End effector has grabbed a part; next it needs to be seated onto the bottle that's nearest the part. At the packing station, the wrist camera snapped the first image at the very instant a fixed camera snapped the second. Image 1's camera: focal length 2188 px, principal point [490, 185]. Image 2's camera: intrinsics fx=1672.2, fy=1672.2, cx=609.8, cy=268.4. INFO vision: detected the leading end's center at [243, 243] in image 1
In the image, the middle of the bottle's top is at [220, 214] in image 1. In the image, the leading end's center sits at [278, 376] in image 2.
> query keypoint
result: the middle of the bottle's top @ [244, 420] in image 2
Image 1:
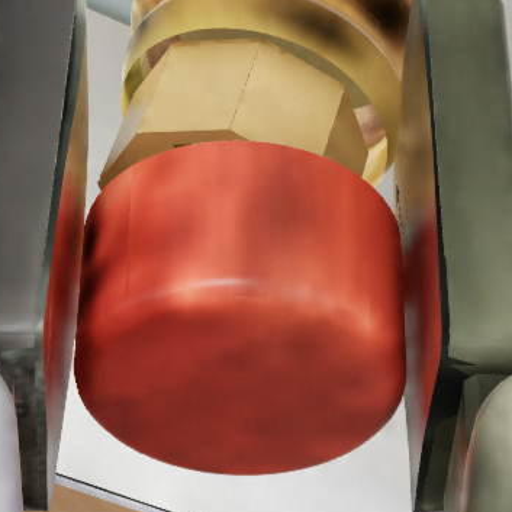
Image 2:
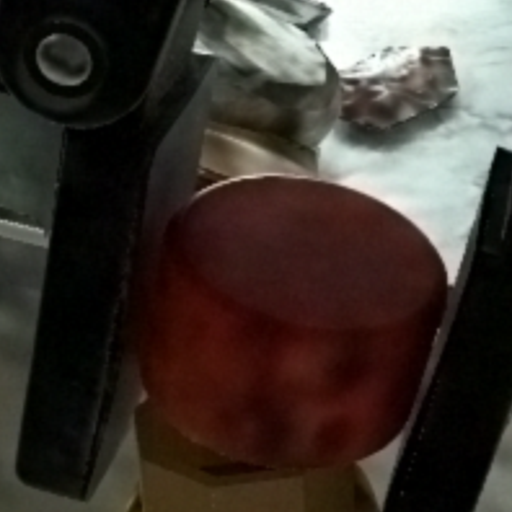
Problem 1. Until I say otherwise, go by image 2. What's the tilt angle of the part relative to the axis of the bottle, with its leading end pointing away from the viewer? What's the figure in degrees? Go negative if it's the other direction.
+5
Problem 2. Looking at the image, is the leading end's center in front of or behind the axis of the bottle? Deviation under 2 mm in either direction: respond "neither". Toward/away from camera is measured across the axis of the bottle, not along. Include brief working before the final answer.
Image 2: leading end at [278, 376], bottle at [244, 420]
Image 1: leading end at [243, 243], bottle at [220, 214]
Let g be the gap along the axis, d the offset away from image 2's camera, and s the offset to the right in image 2
s ≈ 3.1 mm
In image 2 it looks 3.7 mm out along the axis: 0.82 g + 0.57 d - 0.01 s = 3.7
In image 1 it looks 1.5 mm out along the axis: 0.77 g - 0.58 d - 0.26 s = 1.5
Solving: g = 3.8 mm, d = 1.1 mm
So: neither
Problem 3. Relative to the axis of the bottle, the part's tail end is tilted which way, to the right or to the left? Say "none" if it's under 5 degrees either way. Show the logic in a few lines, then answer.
Leading end at [278, 376]
10 mm back along its center line: [300, 285]
If it were straight, that would be at [275, 278]
The difference has a component of 24.5 px to the right
At about 11.94 px/mm, that's 24.5 / 11.94 = 2.1 mm
Its tail end leans asin(2.1 / 10) = 12° that way, so its leading end points to the left
So: right
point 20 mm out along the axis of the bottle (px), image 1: [149, 415]
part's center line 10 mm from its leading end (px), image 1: [239, 350]
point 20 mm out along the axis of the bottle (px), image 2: [236, 221]
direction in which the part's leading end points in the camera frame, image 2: [-0.29, 0.81, 0.52]
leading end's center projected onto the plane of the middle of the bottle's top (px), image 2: [279, 412]
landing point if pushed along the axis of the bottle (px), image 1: [256, 207]
